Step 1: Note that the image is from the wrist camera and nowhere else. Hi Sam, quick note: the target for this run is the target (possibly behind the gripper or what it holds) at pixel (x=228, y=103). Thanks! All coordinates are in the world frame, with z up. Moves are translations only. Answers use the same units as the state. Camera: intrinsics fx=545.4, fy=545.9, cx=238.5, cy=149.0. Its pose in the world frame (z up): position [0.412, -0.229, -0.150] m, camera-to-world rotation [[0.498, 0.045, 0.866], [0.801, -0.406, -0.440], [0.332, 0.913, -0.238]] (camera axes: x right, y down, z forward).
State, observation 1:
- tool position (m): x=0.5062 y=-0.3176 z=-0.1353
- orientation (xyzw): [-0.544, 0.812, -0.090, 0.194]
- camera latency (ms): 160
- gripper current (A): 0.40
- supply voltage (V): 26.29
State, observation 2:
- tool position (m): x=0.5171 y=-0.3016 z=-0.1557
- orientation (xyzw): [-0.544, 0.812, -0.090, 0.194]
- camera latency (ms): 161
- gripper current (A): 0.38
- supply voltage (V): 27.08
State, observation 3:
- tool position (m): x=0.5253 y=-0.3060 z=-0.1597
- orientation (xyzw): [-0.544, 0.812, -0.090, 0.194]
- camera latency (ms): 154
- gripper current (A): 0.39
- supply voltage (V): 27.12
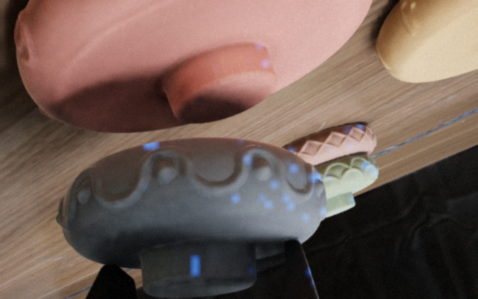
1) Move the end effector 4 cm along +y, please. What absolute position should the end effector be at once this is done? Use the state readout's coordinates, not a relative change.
x=0.5253 y=-0.2660 z=-0.1597
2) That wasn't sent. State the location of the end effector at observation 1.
x=0.5062 y=-0.3176 z=-0.1353
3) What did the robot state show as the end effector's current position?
x=0.5253 y=-0.3060 z=-0.1597
